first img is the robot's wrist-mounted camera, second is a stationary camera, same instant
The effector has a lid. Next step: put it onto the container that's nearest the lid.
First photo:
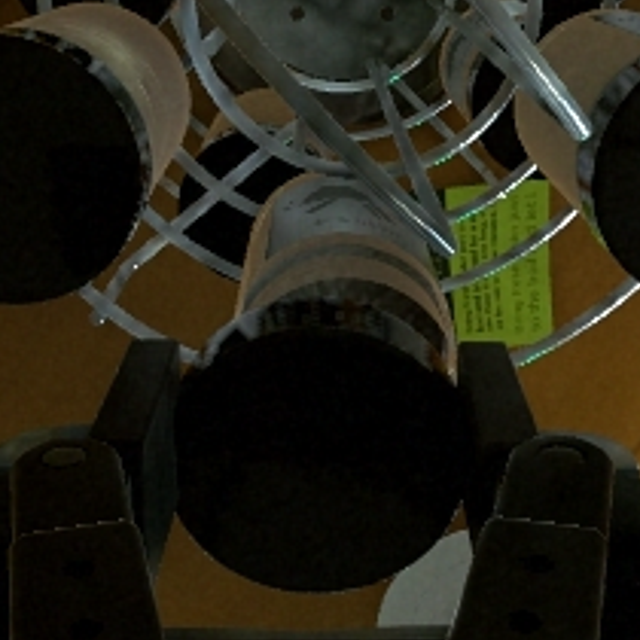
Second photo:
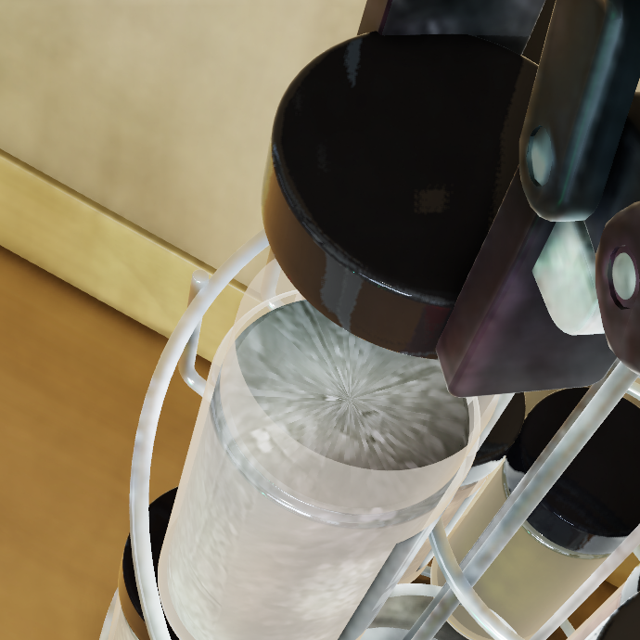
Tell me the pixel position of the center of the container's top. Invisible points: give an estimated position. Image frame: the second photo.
[350, 397]

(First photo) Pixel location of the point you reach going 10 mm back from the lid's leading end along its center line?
[317, 462]

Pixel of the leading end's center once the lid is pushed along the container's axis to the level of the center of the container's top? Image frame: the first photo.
[317, 342]

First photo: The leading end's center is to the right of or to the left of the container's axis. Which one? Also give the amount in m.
left, 0.0047 m

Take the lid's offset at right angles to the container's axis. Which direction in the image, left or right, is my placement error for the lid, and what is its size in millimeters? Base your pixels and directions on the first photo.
Left, 4.7 mm

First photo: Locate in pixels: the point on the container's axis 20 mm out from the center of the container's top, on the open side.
[345, 399]

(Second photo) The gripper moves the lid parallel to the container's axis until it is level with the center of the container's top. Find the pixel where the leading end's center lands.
[362, 369]

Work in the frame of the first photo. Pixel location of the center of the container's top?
[342, 357]

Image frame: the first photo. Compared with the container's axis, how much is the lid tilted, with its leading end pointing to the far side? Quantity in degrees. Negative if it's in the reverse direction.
-4

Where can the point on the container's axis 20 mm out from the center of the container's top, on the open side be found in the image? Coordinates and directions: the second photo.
[382, 327]

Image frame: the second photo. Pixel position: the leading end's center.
[430, 218]

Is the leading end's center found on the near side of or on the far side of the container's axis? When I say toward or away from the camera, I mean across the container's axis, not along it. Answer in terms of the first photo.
near side

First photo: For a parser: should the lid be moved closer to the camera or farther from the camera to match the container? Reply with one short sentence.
It should be moved farther from the camera.

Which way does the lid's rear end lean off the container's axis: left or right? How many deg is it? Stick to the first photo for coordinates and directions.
left, 1°

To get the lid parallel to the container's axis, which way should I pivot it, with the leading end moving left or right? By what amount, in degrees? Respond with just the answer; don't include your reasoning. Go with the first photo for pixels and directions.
left, 1°

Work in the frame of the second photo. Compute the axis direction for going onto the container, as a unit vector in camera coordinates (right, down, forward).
[-0.30, 0.47, 0.83]

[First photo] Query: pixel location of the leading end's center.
[318, 429]

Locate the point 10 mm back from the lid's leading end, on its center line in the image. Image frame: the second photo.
[447, 169]

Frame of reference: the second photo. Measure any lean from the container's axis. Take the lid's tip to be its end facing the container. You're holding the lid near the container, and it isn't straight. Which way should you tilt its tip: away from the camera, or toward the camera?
toward

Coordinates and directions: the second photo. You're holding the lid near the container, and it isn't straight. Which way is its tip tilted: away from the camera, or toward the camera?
away

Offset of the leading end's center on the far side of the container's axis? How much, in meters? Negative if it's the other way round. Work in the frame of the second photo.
0.0057

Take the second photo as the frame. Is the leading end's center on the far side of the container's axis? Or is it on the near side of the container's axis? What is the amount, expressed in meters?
far side, 0.0057 m
